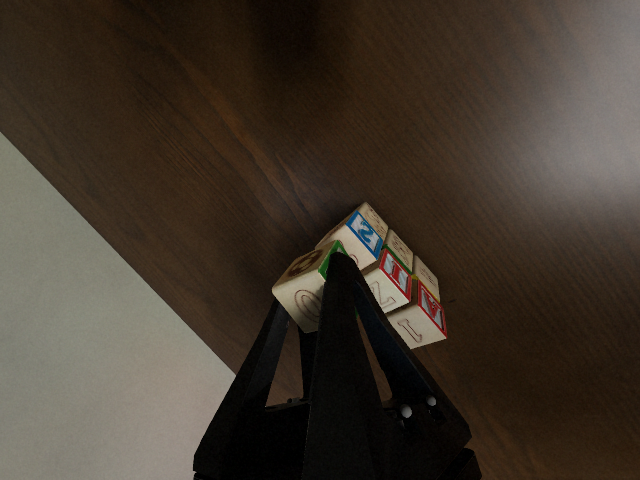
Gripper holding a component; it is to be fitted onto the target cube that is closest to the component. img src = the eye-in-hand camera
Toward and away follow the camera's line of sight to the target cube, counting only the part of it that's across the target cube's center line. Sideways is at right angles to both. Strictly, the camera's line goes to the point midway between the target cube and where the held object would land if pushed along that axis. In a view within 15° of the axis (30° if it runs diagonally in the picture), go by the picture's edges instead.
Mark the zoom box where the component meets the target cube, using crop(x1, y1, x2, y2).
crop(260, 180, 410, 330)
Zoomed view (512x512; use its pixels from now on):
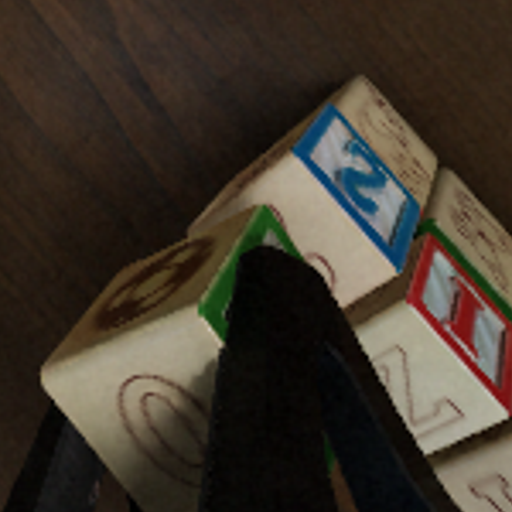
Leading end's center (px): [240, 305]
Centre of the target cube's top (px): [285, 255]
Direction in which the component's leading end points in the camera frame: [0.34, -0.45, 0.83]
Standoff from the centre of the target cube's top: 19 mm
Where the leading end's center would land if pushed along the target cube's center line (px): [273, 254]
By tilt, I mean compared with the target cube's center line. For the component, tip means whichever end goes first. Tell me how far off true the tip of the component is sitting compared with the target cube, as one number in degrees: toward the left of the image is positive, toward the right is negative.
3.1°
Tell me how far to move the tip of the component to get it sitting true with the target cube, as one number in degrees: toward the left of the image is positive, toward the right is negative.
-3.1°
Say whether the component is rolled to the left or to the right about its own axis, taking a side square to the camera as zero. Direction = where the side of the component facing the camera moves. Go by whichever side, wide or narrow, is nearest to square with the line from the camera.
Right
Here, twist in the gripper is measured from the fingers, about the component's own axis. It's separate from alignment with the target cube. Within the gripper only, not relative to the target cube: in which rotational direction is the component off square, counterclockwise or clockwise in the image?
Clockwise
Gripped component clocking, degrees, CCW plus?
-2.3°
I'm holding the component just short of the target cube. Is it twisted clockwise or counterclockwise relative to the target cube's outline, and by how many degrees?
Clockwise, 10.3 degrees.
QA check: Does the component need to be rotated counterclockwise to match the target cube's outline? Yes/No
Yes
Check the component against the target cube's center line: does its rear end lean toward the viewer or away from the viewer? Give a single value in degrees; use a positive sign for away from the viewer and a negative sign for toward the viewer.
1.5
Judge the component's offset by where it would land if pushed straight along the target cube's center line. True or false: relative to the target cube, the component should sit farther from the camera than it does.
False
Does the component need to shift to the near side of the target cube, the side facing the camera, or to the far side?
near
